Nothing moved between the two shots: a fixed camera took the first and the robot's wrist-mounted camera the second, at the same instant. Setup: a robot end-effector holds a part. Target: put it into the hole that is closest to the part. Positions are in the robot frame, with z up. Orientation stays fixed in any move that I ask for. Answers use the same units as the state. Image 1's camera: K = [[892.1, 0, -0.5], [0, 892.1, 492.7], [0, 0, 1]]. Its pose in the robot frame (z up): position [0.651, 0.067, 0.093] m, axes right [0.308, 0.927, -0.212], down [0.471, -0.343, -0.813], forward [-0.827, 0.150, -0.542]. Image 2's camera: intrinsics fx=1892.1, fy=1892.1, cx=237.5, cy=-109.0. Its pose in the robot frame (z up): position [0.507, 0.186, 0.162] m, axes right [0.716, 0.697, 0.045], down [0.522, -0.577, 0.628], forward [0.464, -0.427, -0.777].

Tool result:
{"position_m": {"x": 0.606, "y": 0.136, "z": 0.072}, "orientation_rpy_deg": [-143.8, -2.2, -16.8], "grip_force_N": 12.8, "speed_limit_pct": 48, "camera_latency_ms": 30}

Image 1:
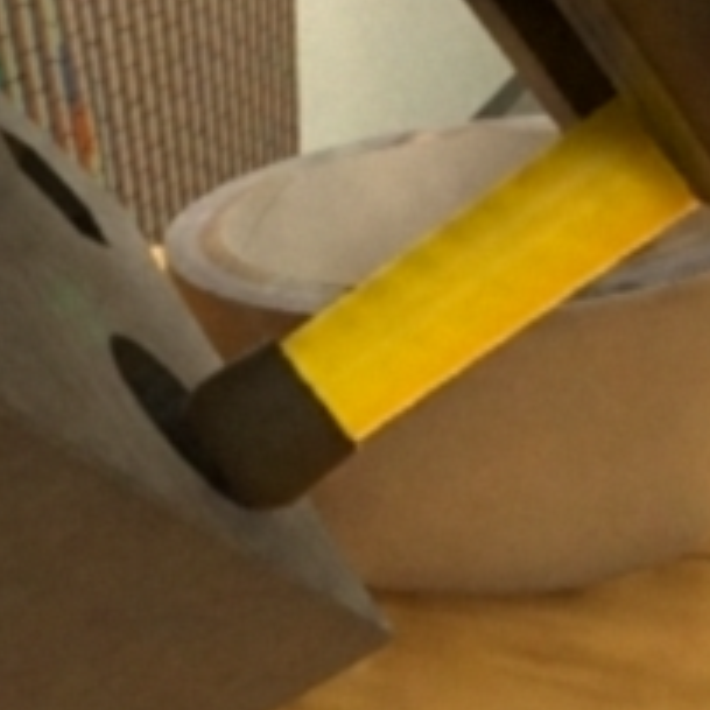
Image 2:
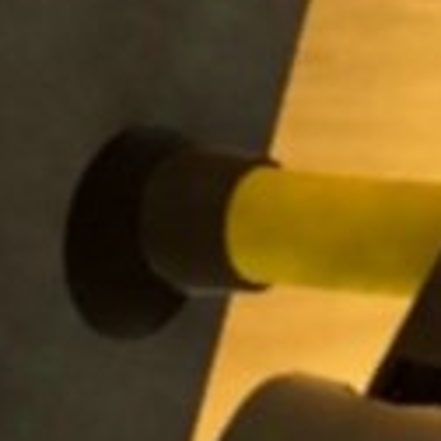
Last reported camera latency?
30 ms
